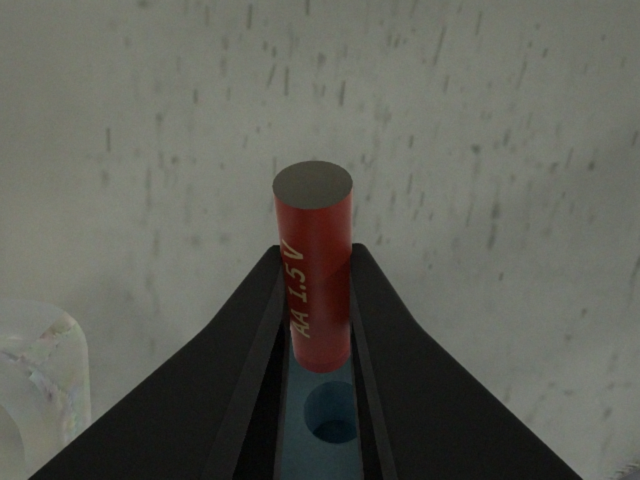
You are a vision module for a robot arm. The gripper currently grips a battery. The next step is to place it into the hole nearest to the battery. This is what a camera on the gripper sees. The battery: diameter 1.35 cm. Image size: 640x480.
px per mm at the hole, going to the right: 3.8
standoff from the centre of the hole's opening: 23 mm
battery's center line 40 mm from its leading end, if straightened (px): (316, 228)

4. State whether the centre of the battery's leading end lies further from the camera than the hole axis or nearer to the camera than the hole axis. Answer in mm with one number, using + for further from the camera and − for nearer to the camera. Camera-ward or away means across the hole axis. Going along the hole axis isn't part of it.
4

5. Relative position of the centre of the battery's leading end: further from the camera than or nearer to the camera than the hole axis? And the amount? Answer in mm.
further, 4 mm
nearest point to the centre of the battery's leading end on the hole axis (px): (335, 365)

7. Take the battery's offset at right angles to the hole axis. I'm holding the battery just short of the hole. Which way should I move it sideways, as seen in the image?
Right.

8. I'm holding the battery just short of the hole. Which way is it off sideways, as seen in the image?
Left.
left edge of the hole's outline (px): (303, 411)
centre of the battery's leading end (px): (322, 350)

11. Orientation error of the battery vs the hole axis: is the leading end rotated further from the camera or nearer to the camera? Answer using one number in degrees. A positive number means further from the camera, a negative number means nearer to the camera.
-1
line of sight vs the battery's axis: 34°
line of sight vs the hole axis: 26°
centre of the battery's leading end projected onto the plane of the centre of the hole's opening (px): (324, 397)
